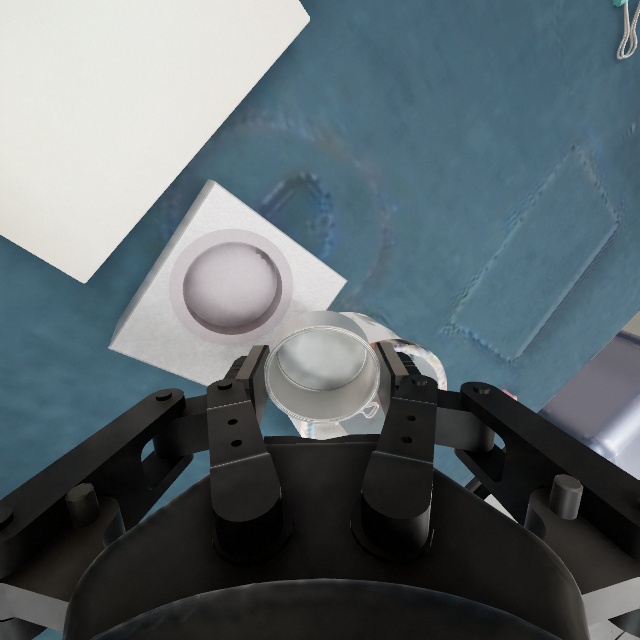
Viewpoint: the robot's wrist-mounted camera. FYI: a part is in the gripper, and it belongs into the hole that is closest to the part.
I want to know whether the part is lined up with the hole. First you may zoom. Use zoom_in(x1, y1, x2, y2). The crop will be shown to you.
zoom_in(40, 80, 400, 440)
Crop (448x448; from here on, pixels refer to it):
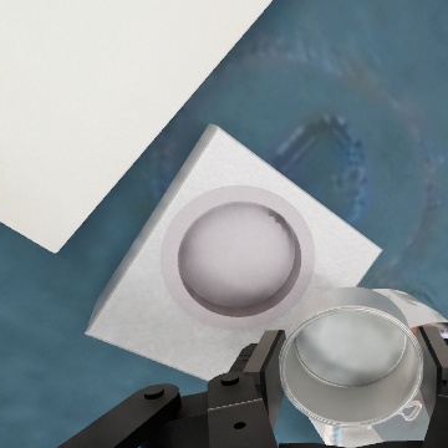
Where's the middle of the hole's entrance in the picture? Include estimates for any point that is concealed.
[243, 262]
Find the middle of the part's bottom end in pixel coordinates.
[350, 339]
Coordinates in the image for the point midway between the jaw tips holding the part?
[351, 356]
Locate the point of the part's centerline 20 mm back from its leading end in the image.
[351, 369]
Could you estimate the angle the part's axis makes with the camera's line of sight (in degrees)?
31 deg
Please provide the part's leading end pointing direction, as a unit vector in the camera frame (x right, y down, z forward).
[-0.01, -0.43, 0.90]
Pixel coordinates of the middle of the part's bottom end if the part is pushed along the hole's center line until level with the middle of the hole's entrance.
[322, 304]
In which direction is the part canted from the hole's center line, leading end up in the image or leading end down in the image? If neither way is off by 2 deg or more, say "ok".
ok
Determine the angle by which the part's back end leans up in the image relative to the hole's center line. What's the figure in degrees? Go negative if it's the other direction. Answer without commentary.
-1
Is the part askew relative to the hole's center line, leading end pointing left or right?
Right
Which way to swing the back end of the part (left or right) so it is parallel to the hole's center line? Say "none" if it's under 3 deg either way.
Right
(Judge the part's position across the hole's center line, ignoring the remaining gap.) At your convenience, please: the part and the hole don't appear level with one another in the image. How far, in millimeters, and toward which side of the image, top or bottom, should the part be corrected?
Toward the top, 25 mm
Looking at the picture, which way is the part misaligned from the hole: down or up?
Down
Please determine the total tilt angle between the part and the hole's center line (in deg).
21 deg
